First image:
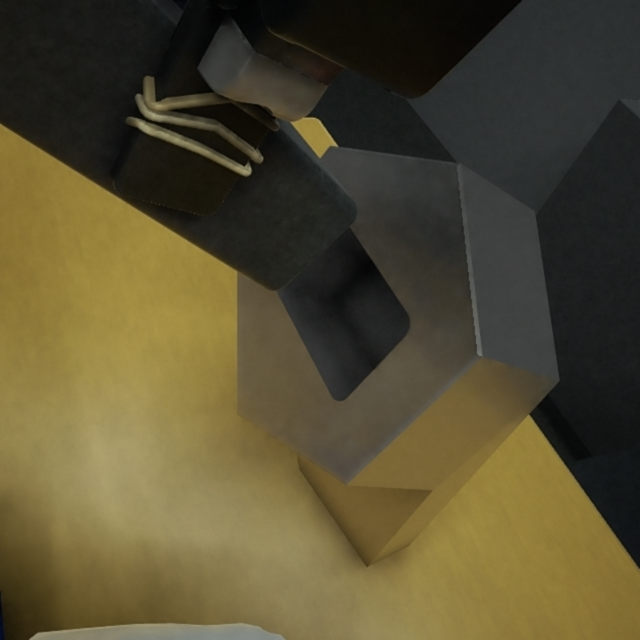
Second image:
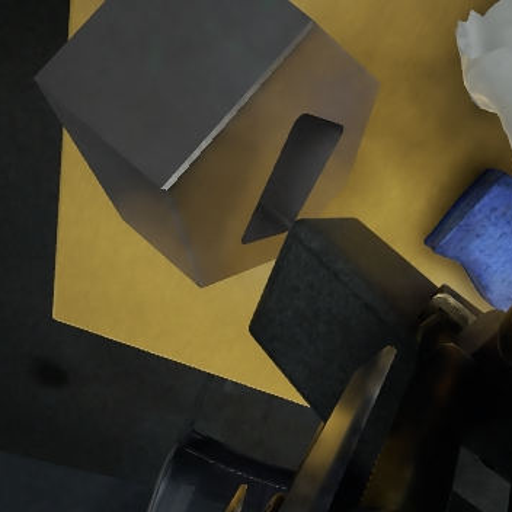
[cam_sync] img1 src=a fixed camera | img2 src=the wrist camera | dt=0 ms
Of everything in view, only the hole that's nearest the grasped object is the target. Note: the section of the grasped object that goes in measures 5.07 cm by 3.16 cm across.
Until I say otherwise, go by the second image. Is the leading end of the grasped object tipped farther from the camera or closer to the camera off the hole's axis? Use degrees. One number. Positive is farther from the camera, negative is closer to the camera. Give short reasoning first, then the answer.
If it were straight, the grasped object would be seen about 75° from end-on
It's seen about 61° from end-on
Its back end leans 75 - 61 = 14° closer to the camera, so its leading end points farther from the camera
Answer: 14

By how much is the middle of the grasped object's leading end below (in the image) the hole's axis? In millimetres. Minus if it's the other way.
22.8

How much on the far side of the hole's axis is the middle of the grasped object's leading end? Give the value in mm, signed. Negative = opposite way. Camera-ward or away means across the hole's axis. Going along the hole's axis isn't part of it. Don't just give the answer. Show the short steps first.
The second image: leading end at (298, 271), hole at (293, 185)
The first image: leading end at (280, 200), hole at (335, 301)
Let g be the gap along the axis, d the offset away from the second image's camera, and s the offset downward in the second image
s ≈ 22.8 mm
In the second image it looks 18.7 mm out along the axis: 0.9 g + 0.43 d - 0.05 s = 18.7
In the first image it looks -21.3 mm across the axis (down is positive): 0.5 d - 0.87 s = -21.3
Solving: g = 23.4 mm, d = -2.9 mm
Answer: -2.9

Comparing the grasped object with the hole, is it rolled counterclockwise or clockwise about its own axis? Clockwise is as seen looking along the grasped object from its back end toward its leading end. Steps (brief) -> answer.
Across its leading end, its midline runs from (276, 316) to (325, 214)
Matched to the hole, that would run from (274, 317) to (327, 214)
So it's rolled about 2° counterclockwise
Answer: Counterclockwise
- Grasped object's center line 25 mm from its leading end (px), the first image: (224, 154)
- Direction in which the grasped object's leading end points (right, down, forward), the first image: [0.49, 0.31, 0.81]
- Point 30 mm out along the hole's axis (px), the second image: (354, 236)
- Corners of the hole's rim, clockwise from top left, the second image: (300, 109), (346, 126), (289, 232), (237, 246)
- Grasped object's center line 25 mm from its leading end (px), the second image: (344, 318)
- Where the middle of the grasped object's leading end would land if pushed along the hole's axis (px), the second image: (250, 230)
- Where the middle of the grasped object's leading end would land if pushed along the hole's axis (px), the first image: (338, 226)
